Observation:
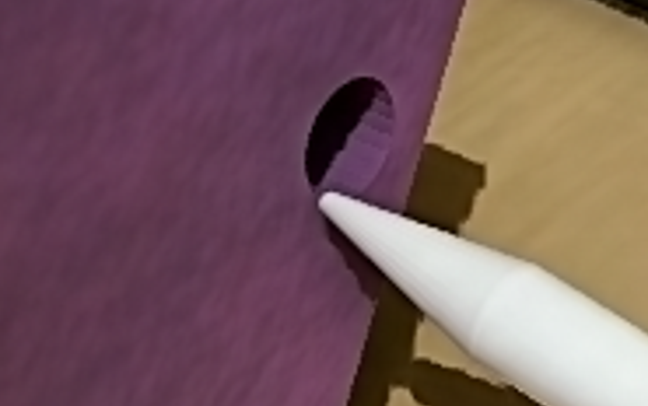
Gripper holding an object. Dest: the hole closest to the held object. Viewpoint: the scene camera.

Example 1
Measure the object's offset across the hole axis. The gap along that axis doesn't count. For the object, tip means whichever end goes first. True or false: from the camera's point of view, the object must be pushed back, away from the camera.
True

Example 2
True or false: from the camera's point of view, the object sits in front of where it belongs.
True

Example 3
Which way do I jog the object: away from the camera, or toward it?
away

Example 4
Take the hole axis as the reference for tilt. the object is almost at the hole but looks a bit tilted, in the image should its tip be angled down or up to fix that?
its tip should be angled down.

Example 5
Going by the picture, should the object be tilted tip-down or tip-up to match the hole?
tip-down

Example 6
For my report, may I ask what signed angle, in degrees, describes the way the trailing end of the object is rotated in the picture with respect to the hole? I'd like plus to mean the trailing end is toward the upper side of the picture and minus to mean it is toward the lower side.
-8.9°

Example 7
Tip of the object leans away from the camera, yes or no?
No

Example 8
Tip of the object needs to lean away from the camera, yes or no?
Yes

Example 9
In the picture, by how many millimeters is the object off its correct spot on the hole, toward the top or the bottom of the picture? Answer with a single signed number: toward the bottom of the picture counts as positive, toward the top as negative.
+5.1 mm

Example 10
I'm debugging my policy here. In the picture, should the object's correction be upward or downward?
Upward
